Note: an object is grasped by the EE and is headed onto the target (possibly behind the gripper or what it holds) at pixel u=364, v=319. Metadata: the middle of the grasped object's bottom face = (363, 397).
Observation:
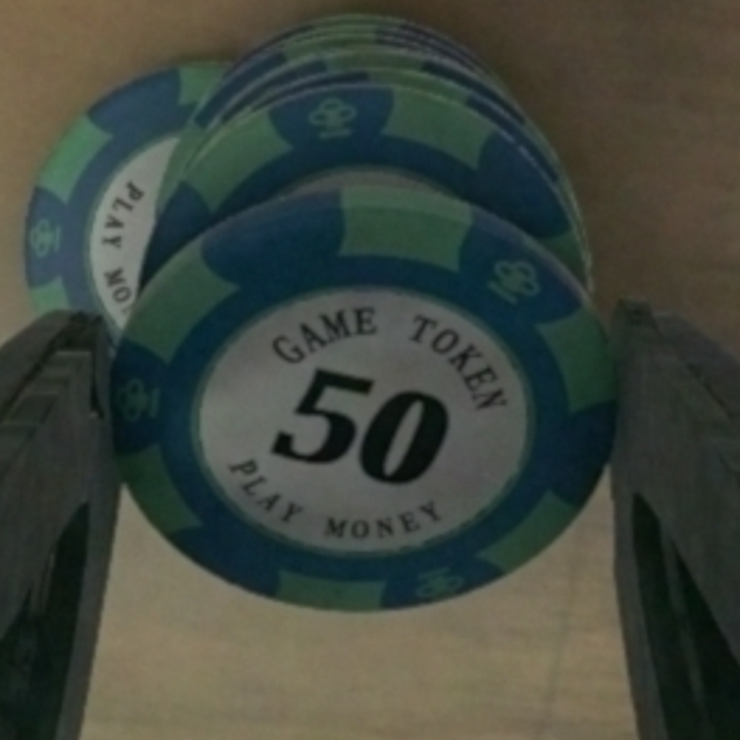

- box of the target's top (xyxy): [131, 87, 595, 551]
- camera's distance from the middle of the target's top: 10.4 cm
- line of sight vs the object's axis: 42.2°
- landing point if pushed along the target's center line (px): (363, 363)
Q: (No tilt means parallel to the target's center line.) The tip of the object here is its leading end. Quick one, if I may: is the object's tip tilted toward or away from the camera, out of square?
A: Toward
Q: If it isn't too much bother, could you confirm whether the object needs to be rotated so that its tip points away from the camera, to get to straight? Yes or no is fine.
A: Yes
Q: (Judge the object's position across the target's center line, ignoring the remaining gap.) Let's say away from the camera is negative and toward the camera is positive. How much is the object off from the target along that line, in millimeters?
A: -4 mm
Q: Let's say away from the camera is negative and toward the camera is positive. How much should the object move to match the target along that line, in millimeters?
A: +4 mm
